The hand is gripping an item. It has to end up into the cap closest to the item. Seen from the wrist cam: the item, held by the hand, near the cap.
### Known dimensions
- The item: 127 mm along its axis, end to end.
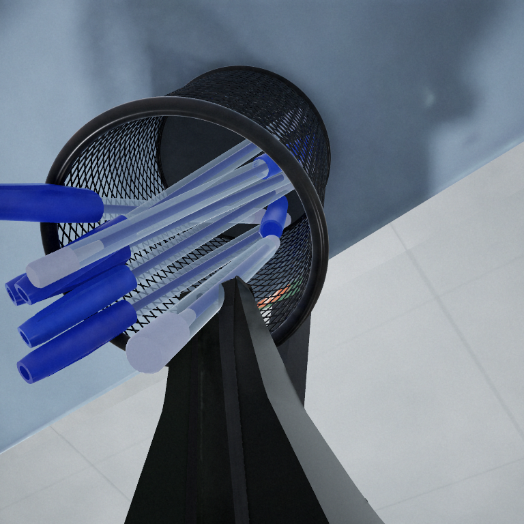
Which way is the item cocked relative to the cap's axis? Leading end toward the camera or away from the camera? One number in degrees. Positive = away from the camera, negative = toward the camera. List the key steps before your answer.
Leading end at [278, 237]
50 mm back along its center line: [249, 262]
If it were straight, that would be at [263, 296]
The difference has a component of 27.4 px toward the camera
At about 2.8 px/mm, that's 27.4 / 2.8 = 9.8 mm
Its rear end leans asin(9.8 / 50) = 11° that way, so its leading end points away from the camera
Answer: 11
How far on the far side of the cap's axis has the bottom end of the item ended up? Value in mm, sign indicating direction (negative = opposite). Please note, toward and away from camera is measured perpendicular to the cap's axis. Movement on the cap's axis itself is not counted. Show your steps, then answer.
Leading end at [278, 237], cap at [271, 230]
Gap along the axis ≈ 3.3 mm
Pushed straight in, it lands at [278, 234]
Its miss has a component of 1.9 px away from the camera
Scale that way ≈ 2.24 px/mm
Offset = 1.9 / 2.24 = 0.8 mm
Answer: 0.8
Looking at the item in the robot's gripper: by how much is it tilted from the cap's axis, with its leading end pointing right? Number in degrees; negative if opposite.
8
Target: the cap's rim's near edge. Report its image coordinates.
[273, 222]
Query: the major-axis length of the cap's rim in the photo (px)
18 px
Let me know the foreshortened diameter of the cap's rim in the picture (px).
17 px
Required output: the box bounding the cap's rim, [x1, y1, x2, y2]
[262, 222, 280, 239]
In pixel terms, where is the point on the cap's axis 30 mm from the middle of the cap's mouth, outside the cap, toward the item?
[262, 260]
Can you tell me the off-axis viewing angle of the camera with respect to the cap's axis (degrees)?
22°
